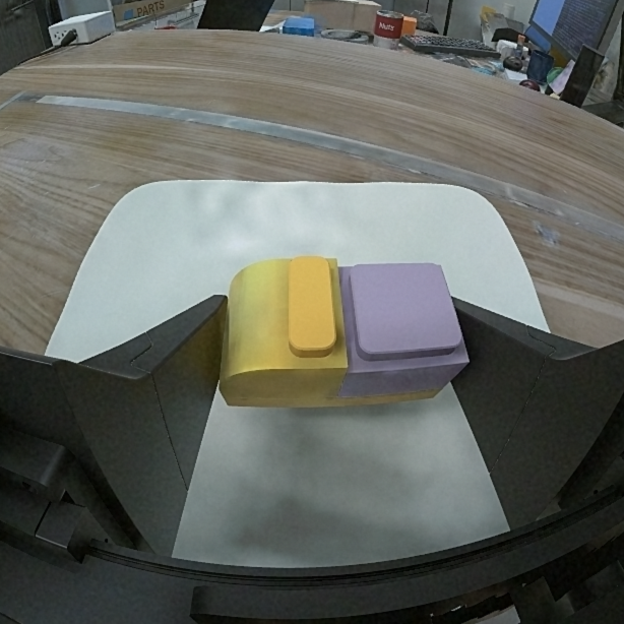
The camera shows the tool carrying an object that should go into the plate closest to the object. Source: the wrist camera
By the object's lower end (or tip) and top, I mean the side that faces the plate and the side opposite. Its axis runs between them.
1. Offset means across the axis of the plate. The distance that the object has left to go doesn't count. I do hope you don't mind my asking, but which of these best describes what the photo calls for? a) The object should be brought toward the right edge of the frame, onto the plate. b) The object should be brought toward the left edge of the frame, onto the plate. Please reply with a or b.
b
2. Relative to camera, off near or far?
Far
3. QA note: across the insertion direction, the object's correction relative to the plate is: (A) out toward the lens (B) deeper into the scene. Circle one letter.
A
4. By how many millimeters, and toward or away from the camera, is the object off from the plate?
4.5 mm away from the camera.
